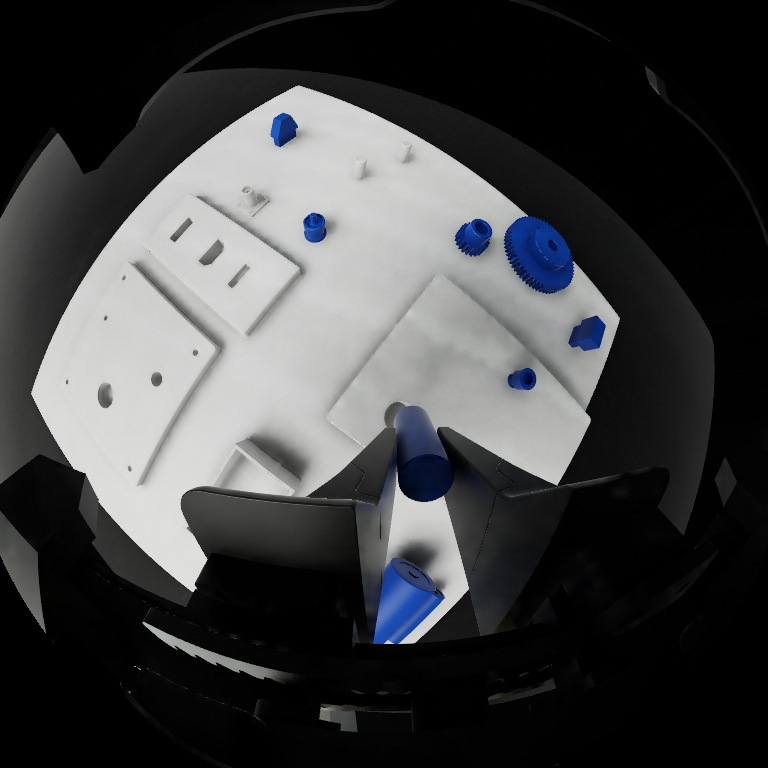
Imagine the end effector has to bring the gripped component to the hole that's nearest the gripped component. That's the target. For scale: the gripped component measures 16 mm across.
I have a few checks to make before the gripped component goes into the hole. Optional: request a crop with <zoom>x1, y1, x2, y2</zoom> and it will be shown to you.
<zoom>360, 340, 510, 490</zoom>
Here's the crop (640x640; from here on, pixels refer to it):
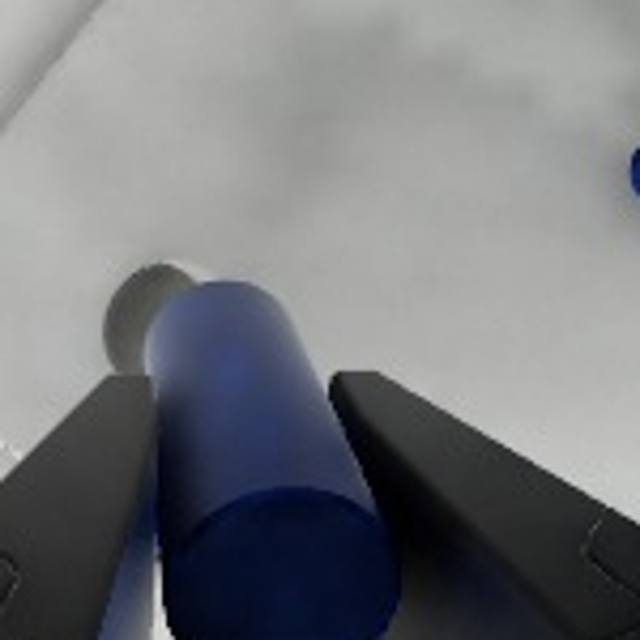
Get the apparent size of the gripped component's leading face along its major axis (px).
156 px
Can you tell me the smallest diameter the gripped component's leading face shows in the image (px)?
145 px
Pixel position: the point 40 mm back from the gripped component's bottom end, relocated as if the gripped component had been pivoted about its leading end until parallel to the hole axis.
(357, 395)
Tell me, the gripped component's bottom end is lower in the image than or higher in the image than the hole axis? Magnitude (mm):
Lower, 1 mm
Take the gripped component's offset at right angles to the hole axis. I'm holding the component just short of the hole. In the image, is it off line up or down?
down
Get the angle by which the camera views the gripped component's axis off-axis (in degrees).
20 degrees
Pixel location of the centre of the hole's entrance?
(172, 330)
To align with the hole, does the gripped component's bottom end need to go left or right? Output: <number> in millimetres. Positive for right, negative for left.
0
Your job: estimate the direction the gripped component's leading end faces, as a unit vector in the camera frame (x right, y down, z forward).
[0.01, -0.20, 0.98]
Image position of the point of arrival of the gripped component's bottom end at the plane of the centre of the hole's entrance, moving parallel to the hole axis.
(172, 337)
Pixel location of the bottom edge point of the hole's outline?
(172, 399)
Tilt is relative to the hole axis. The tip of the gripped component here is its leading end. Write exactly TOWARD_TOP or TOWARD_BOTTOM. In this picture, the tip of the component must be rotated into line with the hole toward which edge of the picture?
TOWARD_BOTTOM
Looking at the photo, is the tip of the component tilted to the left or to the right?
To the right.
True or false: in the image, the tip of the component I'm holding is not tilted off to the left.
True
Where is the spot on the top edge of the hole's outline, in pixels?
(172, 261)
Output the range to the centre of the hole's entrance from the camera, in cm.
15.2 cm
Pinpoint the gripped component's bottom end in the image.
(221, 353)
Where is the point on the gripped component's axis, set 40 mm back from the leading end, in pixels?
(268, 535)
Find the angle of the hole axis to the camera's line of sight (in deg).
12 degrees
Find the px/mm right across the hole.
8.0
